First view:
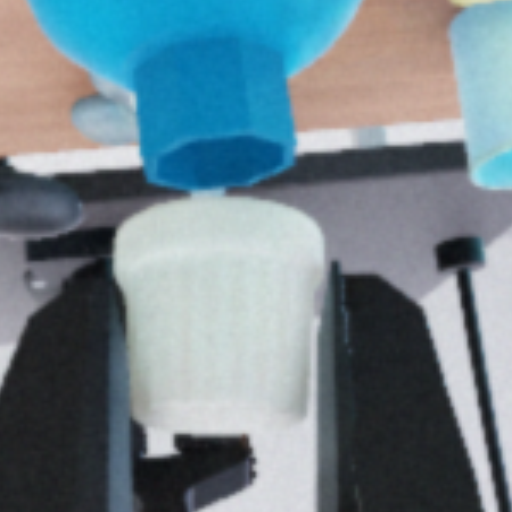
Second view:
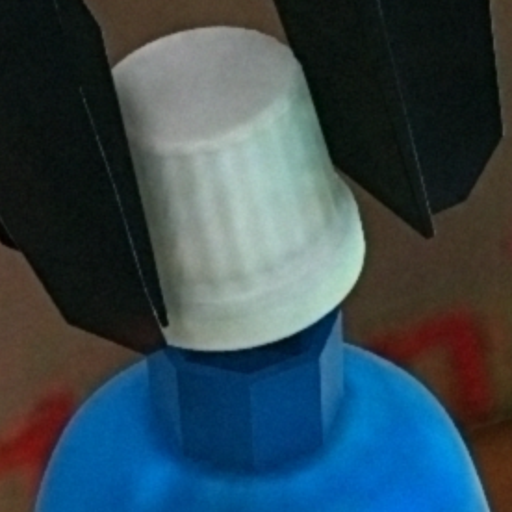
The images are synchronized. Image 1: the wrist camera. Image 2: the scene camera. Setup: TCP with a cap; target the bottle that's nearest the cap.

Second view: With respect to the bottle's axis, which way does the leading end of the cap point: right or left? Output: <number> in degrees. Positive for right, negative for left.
8

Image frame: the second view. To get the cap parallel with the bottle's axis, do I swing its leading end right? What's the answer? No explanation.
No

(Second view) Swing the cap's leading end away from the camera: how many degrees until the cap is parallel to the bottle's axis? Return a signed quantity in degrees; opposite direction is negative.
3

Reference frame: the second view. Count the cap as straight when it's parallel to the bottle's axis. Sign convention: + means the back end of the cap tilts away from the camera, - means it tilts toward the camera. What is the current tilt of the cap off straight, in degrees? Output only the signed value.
+3

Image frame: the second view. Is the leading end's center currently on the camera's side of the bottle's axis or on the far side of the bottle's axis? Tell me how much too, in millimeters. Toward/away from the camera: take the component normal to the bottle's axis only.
Camera's side, 2.9 mm

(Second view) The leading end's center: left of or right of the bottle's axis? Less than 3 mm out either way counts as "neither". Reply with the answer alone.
neither
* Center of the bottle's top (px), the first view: (219, 163)
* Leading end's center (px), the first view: (218, 236)
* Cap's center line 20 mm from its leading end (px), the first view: (219, 392)
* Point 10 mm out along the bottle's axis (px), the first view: (229, 238)
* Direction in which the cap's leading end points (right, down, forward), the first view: [0.01, -0.89, 0.46]
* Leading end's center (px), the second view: (240, 271)
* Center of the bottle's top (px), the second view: (242, 315)
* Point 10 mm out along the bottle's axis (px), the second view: (238, 243)
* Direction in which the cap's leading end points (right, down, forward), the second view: [0.20, 0.81, 0.55]
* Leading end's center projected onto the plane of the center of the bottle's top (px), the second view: (243, 334)
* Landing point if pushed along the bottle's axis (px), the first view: (211, 171)
